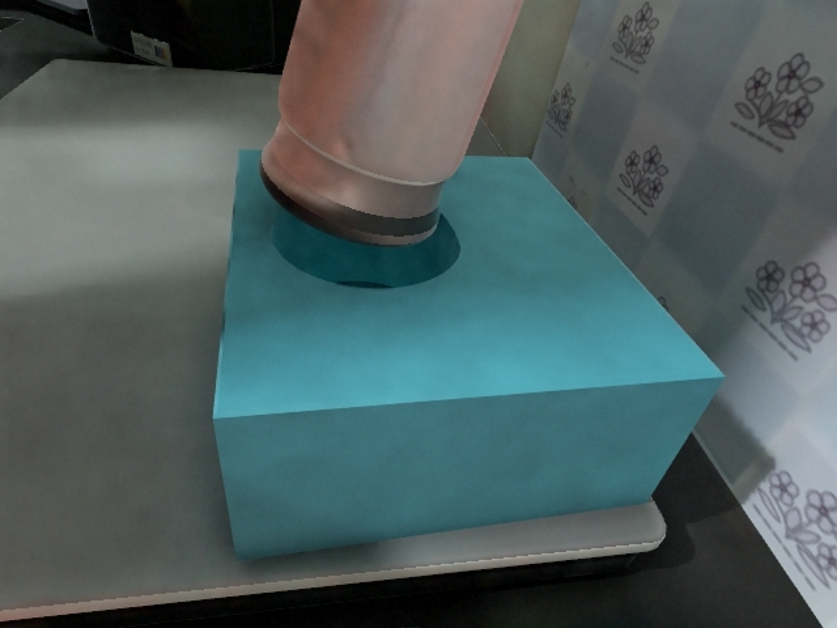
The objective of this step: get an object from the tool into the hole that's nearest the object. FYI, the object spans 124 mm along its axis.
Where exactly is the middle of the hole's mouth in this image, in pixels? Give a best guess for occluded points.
(367, 231)

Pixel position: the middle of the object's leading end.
(350, 195)

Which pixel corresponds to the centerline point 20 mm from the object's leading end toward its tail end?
(374, 121)

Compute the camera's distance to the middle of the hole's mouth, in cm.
14.2 cm

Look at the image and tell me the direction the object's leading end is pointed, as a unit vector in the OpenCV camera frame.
[-0.36, 0.75, 0.55]

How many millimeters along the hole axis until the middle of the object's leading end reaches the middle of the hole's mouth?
6.5 mm

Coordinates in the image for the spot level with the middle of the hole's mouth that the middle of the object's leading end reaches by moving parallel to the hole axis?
(349, 218)

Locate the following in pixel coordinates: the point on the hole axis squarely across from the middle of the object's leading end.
(369, 208)

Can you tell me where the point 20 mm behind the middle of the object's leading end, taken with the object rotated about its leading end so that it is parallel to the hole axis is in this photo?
(353, 117)

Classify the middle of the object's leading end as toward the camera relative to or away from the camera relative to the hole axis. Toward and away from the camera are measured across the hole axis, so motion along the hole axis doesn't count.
away

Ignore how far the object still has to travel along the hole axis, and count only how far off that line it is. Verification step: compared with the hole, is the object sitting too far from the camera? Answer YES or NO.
YES

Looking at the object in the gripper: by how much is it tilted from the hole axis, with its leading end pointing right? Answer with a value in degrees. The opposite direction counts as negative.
-15

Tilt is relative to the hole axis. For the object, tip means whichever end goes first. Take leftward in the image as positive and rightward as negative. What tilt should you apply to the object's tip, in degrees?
-15°

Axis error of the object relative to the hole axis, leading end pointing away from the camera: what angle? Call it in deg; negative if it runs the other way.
-1
